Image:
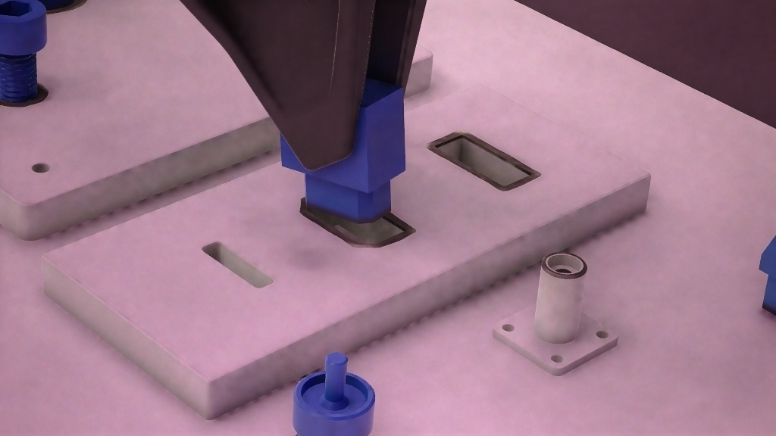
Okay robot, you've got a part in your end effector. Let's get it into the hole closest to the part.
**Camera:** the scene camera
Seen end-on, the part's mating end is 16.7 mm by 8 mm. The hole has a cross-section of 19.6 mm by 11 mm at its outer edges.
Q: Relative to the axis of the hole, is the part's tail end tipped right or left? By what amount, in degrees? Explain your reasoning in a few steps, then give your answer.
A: Bottom at (344, 208)
10 mm back along its center line: (343, 161)
If it were straight, that would be at (347, 163)
The difference has a component of 4.6 px left
At about 5.21 px/mm, that's 4.6 / 5.21 = 0.9 mm
Its tail end leans asin(0.9 / 10) = 5° that way, so its bottom points right
Final answer: left, 5°

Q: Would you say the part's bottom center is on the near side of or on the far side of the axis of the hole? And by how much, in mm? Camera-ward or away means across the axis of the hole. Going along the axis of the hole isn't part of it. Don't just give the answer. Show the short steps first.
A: Bottom at (344, 208), hole at (352, 217)
Gap along the axis ≈ 1.6 mm
Pushed straight in, it lands at (344, 214)
Its miss has a component of 2.3 px to the far side
Scale that way ≈ 2.69 px/mm
Offset = 2.3 / 2.69 = 0.9 mm
Final answer: far side, 0.9 mm

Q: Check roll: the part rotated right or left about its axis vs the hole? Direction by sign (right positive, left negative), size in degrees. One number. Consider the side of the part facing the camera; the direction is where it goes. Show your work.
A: Across its bottom, its midline runs from (311, 197) to (379, 218)
Matched to the hole, that would run from (316, 194) to (373, 221)
So it's rolled about 11° right
Final answer: 11

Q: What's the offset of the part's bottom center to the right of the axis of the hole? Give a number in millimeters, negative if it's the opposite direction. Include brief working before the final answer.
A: Bottom at (344, 208), hole at (352, 217)
Gap along the axis ≈ 1.6 mm
Pushed straight in, it lands at (344, 214)
Its miss has a component of 8.4 px left
Scale that way ≈ 5.13 px/mm
Offset = 8.4 / 5.13 = 1.6 mm
Final answer: -1.6

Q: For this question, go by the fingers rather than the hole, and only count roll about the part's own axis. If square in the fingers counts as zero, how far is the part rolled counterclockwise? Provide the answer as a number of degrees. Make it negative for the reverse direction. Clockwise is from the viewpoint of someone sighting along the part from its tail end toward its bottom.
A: -1

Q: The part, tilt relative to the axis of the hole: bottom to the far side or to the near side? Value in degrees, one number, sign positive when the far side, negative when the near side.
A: -4

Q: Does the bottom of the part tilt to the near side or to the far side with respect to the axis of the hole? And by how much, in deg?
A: near side, 4°
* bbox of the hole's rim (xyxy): [306, 190, 403, 243]
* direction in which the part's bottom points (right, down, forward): [0.02, 0.89, 0.46]
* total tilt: 7°
